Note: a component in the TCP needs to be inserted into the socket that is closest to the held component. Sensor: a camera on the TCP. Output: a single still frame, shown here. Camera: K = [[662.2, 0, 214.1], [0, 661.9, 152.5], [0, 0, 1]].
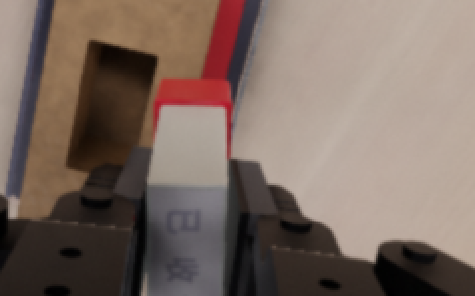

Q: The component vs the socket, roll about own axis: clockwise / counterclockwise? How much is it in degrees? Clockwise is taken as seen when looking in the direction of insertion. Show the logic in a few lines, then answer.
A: Across its leading end, its midline runs from (160, 149) to (226, 151)
Matched to the socket, that would run from (160, 142) to (225, 157)
So it's rolled about 12° counterclockwise
=> counterclockwise, 12°
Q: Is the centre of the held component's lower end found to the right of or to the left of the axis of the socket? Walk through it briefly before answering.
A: Leading end at (193, 150), socket at (110, 113)
Gap along the axis ≈ 34.8 mm
Pushed straight in, it lands at (194, 117)
Its miss has a component of 84.1 px right
Scale that way ≈ 3.2 px/mm
Offset = 84.1 / 3.2 = 26.3 mm
=> right
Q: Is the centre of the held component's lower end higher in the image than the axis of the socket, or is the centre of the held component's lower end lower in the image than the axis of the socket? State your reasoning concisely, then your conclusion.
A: Leading end at (193, 150), socket at (110, 113)
Gap along the axis ≈ 34.8 mm
Pushed straight in, it lands at (194, 117)
Its miss has a component of 4.5 px toward the bottom of the picture
Scale that way ≈ 3.1 px/mm
Offset = 4.5 / 3.1 = 1.5 mm
=> lower
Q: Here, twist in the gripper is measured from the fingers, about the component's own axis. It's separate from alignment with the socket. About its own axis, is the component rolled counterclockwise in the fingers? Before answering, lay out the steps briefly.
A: Across its leading end, its midline runs from (160, 149) to (226, 151)
Square in the fingers, that would run from (160, 146) to (225, 154)
So it's rolled about 6° counterclockwise
=> yes
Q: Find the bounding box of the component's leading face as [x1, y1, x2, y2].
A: [159, 78, 229, 217]
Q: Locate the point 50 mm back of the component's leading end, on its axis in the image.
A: (187, 234)
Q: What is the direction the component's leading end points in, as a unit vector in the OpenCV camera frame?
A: [-0.01, -0.33, 0.95]
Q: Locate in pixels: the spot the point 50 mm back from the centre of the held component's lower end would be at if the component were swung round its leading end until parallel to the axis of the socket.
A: (189, 228)
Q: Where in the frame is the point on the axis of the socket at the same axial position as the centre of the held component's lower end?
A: (92, 145)
